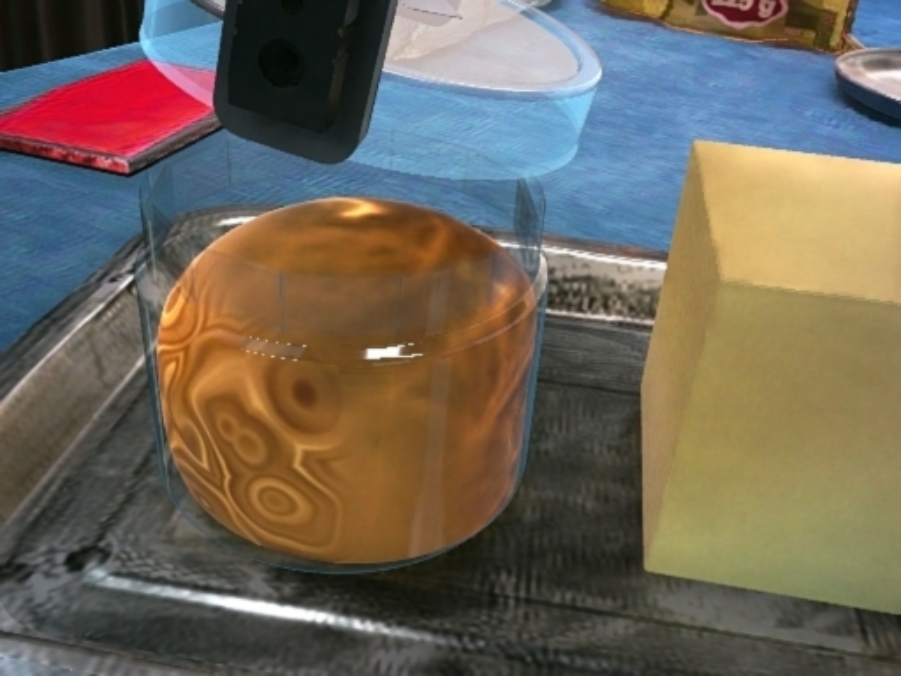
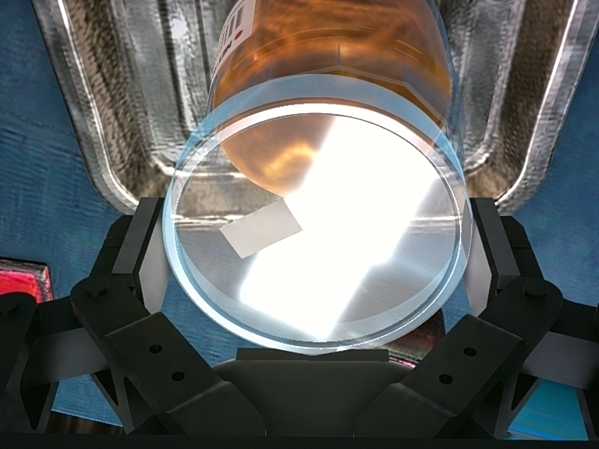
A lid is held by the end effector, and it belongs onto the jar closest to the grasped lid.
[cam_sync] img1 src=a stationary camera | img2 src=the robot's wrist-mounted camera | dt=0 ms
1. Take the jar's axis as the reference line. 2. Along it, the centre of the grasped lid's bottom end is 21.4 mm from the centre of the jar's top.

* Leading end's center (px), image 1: [369, 76]
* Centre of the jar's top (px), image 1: [345, 188]
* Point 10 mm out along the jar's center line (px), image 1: [346, 140]
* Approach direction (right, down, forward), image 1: [-0.06, 0.85, 0.52]
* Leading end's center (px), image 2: [317, 213]
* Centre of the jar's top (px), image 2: [333, 172]
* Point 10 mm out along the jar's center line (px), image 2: [333, 194]
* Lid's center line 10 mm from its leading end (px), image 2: [316, 233]
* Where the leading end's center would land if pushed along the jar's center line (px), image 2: [318, 164]
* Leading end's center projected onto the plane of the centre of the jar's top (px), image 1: [367, 182]

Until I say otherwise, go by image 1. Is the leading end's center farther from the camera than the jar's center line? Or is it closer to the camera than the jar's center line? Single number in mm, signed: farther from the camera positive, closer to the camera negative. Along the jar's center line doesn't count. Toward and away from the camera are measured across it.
4

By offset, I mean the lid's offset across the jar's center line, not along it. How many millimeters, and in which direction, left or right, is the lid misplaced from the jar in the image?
4 mm, right

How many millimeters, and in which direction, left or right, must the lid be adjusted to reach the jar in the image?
4 mm, left

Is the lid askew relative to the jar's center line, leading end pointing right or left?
Left

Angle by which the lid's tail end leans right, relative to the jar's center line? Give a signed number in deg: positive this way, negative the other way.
12

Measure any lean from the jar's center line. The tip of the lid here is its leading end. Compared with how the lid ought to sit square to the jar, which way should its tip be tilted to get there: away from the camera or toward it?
Toward it

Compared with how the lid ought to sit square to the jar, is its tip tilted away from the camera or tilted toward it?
Away from the camera

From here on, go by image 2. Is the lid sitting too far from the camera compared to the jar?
No

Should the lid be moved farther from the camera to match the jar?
Yes

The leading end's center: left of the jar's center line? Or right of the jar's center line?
Left

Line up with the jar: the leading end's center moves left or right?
Right
